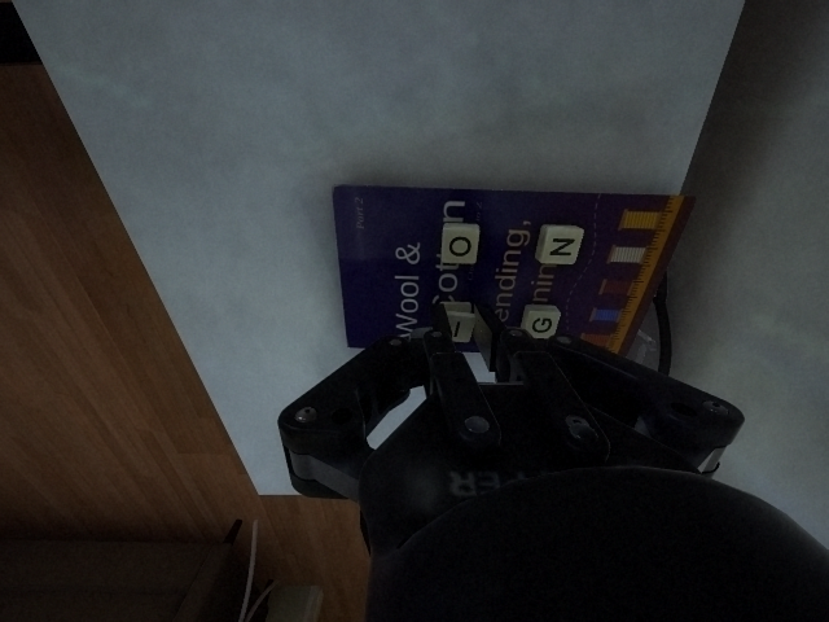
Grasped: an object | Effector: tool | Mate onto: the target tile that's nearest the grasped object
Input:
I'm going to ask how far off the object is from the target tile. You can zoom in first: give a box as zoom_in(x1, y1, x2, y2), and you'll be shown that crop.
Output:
zoom_in(400, 260, 530, 390)
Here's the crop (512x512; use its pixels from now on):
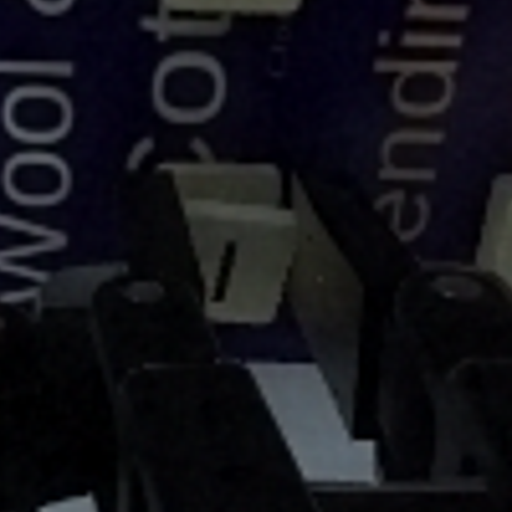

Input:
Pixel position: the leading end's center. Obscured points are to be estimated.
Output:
(220, 255)

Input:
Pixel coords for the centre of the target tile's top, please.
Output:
(215, 229)

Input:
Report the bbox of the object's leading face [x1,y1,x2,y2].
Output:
[146, 196, 297, 310]

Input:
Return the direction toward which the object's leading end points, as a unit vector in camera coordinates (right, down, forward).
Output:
[-0.02, -0.55, 0.83]

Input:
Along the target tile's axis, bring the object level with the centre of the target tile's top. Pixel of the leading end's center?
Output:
(214, 228)

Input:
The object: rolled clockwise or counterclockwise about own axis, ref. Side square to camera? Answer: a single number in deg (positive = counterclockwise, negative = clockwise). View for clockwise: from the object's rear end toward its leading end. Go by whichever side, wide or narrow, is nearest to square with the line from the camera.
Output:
-22

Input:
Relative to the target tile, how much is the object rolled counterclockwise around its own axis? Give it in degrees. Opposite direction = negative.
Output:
-7

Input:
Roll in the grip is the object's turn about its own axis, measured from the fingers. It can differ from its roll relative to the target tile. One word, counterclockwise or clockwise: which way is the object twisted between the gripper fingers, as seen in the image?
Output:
clockwise

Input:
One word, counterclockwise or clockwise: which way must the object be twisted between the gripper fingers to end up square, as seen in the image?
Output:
counterclockwise
